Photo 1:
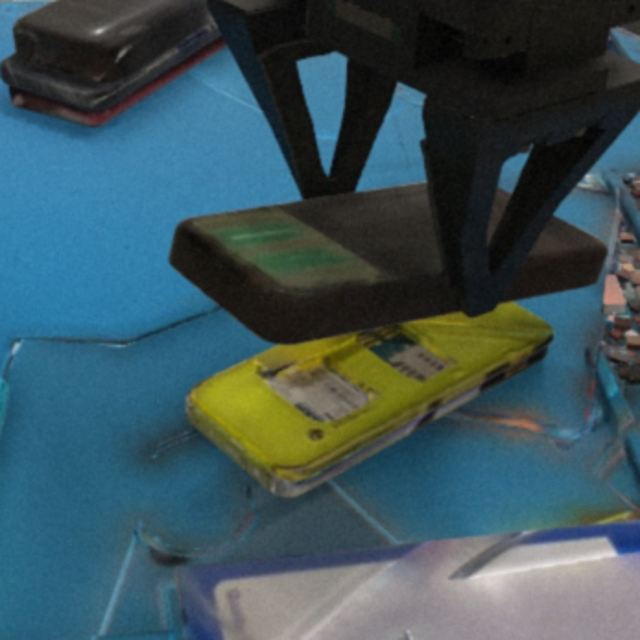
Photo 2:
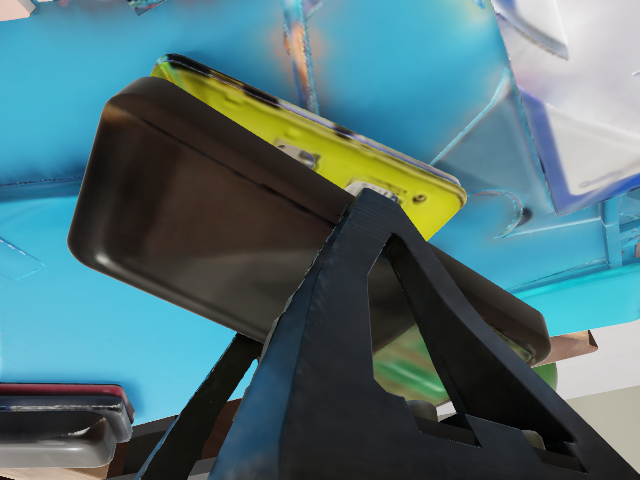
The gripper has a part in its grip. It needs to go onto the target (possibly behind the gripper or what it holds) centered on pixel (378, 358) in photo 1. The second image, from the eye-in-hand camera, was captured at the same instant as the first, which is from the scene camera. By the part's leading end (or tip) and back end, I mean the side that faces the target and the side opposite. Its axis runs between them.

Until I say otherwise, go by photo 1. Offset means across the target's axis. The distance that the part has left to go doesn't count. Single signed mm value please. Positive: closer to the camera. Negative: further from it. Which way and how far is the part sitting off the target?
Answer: 3
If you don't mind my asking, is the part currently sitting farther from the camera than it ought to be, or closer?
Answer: closer
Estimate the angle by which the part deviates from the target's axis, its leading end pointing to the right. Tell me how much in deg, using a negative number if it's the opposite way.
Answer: -7.4
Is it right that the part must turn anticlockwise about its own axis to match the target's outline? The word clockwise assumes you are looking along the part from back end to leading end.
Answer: Yes
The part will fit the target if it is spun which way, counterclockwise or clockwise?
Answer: counterclockwise
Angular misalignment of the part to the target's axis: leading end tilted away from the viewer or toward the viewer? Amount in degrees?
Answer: 10.2 degrees toward
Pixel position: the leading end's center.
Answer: (384, 268)
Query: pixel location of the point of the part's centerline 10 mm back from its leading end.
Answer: (391, 238)
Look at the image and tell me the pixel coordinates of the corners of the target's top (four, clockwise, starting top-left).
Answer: (182, 388), (446, 260), (562, 329), (293, 481)
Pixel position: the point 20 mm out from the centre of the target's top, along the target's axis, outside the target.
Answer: (382, 308)
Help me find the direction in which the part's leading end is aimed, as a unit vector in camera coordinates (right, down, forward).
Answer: [-0.16, 0.90, 0.40]
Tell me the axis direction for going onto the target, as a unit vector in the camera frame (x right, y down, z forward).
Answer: [-0.01, 0.84, 0.55]
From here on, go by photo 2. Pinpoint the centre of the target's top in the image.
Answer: (303, 192)
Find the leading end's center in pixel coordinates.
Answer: (315, 272)
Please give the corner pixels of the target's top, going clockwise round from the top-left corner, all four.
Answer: (154, 58), (476, 194), (393, 274), (117, 190)
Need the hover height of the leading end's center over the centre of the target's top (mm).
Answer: 37
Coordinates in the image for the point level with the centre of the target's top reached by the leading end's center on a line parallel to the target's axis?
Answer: (310, 191)
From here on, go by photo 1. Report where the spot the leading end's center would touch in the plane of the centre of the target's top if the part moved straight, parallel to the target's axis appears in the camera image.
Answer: (377, 363)
